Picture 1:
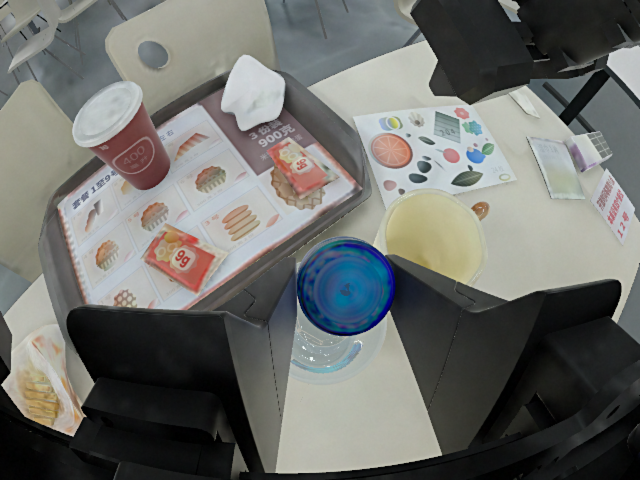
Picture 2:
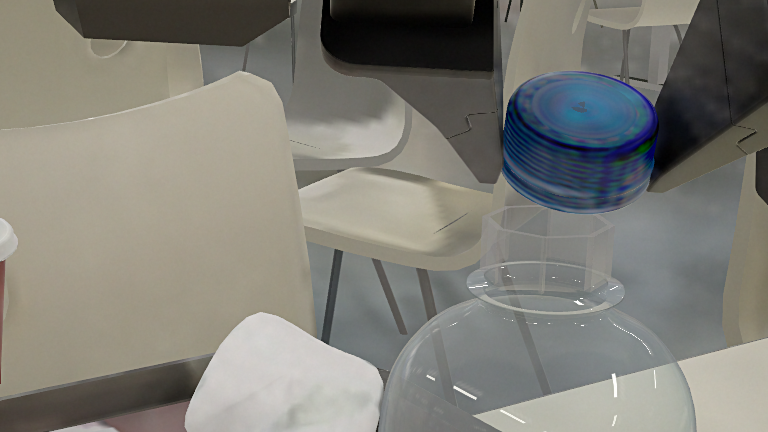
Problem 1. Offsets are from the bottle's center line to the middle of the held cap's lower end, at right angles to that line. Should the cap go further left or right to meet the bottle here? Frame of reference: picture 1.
left

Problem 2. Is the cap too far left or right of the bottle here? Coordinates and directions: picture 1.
right

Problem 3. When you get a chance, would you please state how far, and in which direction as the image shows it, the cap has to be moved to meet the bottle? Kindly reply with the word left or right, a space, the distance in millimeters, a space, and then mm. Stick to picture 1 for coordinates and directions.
left 5.5 mm

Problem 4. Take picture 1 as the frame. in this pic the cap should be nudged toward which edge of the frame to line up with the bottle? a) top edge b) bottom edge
b

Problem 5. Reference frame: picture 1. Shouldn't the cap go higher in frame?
No

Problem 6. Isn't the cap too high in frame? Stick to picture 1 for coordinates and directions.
Yes

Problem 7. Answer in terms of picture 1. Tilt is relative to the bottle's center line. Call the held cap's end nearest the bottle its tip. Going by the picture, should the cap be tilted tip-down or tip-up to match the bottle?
tip-down

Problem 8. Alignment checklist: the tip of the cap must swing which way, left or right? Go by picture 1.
right

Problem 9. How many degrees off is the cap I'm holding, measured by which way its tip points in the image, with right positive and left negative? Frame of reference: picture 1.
-2.4°
